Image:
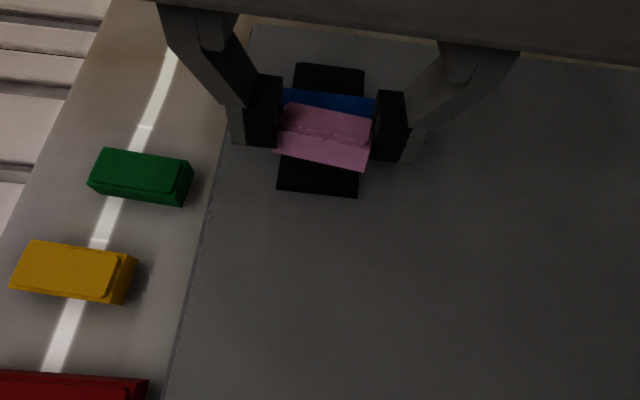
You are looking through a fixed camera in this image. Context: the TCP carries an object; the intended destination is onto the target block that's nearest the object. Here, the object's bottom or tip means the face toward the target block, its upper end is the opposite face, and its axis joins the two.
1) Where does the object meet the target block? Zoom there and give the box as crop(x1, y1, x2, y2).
crop(160, 30, 420, 290)
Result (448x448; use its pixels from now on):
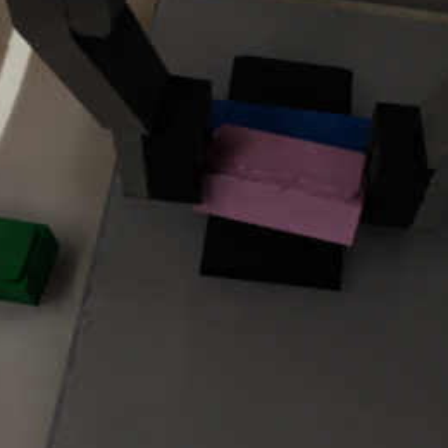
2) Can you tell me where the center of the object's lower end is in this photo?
x=280, y=203
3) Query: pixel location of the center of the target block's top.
x=287, y=131
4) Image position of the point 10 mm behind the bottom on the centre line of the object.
x=286, y=162
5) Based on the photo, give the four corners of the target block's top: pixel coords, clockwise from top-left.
x=191, y=94, x=388, y=119, x=387, y=169, x=181, y=144
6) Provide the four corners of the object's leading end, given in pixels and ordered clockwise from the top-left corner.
x=216, y=165, x=360, y=197, x=351, y=246, x=193, y=210
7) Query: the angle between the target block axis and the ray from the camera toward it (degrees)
38
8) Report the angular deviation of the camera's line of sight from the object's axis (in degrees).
52
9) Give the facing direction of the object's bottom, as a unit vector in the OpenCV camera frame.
[-0.11, 0.67, 0.73]
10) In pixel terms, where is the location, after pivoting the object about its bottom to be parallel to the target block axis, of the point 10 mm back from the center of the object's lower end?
x=284, y=176
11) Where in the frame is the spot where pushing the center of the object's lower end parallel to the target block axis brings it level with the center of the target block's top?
x=278, y=213
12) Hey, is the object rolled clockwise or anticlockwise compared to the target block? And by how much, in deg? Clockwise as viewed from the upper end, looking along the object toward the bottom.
9 deg clockwise
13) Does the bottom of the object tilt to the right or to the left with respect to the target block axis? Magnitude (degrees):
0 deg
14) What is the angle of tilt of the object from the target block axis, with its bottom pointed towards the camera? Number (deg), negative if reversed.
+20
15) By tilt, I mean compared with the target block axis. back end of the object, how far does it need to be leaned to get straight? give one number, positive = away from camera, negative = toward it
-20°
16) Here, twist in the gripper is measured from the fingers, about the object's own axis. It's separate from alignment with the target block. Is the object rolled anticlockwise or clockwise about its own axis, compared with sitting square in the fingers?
Clockwise
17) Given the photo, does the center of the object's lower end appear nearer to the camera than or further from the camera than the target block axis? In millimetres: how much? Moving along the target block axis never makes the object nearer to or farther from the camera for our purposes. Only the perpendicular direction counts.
21.4 mm nearer
